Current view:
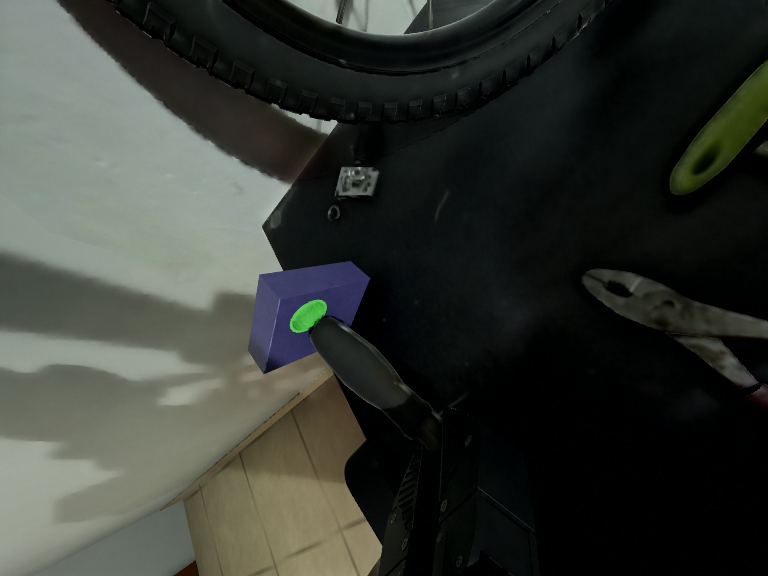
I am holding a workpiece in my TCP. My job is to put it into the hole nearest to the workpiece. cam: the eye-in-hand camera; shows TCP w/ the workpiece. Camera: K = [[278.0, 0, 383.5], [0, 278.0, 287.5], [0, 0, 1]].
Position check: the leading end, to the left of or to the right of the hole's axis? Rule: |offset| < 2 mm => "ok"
ok
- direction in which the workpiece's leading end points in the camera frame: [-0.71, -0.55, 0.44]

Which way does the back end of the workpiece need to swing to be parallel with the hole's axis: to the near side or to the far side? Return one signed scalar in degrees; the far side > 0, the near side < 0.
0
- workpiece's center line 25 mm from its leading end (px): (339, 346)
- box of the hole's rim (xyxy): [292, 301, 324, 330]
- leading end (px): (319, 326)
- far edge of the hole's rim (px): (315, 323)
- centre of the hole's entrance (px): (309, 316)
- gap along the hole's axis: 6.9 mm
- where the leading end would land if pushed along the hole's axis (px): (314, 320)

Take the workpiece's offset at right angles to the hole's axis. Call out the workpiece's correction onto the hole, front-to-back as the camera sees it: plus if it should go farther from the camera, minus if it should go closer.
-10.4 mm

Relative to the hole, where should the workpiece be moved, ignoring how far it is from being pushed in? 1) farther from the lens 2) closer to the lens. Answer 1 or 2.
2
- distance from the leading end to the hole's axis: 10.5 mm
